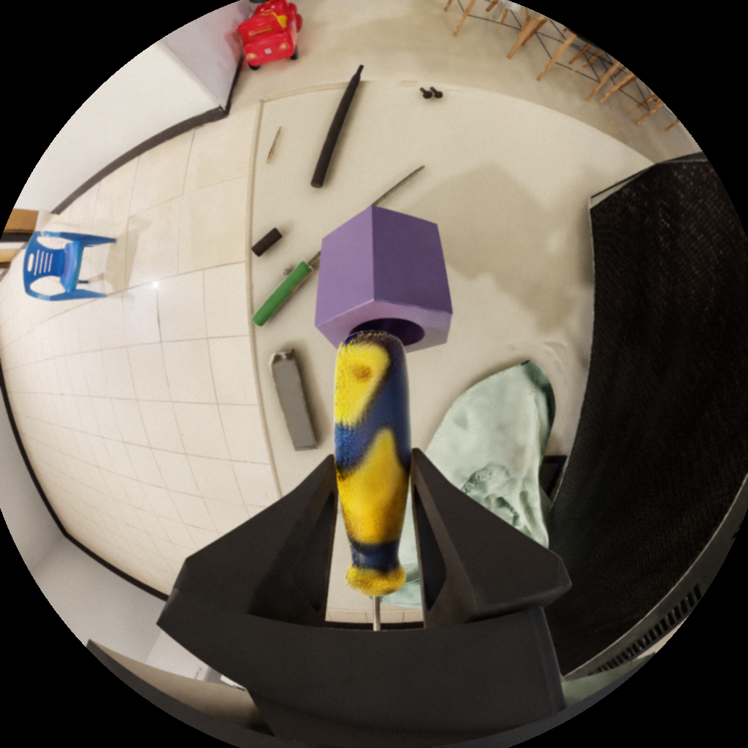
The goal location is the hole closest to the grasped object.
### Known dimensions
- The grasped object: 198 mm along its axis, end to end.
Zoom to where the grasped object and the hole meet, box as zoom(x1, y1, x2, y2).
zoom(160, 270, 530, 640)
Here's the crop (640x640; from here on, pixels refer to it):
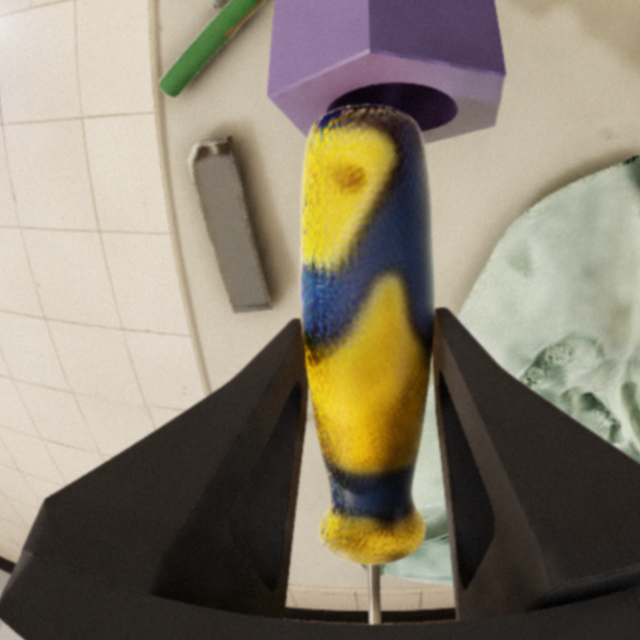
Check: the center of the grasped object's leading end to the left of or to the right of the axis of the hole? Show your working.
Leading end at (364, 114), hole at (392, 112)
Gap along the axis ≈ 1.3 mm
Pushed straight in, it lands at (364, 109)
Its miss has a component of 27.9 px left
Scale that way ≈ 4.11 px/mm
Offset = 27.9 / 4.11 = 6.8 mm
Final answer: Left
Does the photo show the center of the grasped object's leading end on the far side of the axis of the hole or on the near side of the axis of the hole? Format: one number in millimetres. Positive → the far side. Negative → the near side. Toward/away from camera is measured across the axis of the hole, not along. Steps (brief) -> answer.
Leading end at (364, 114), hole at (392, 112)
Gap along the axis ≈ 1.3 mm
Pushed straight in, it lands at (364, 109)
Its miss has a component of 3.7 px to the near side
Scale that way ≈ 1.57 px/mm
Offset = 3.7 / 1.57 = 2.4 mm
Final answer: -2.4
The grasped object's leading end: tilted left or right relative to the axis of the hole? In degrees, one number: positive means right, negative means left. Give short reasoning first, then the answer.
Leading end at (364, 114)
50 mm back along its center line: (369, 327)
If it were straight, that would be at (368, 328)
The difference has a component of 0.4 px right
At about 4.46 px/mm, that's 0.4 / 4.46 = 0.1 mm
Its back end leans asin(0.1 / 50) = 0° that way
Final answer: 0
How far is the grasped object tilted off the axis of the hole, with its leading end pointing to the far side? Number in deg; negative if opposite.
-4
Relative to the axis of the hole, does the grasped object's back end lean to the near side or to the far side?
Far side
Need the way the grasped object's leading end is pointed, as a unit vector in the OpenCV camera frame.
[-0.02, -0.98, 0.17]
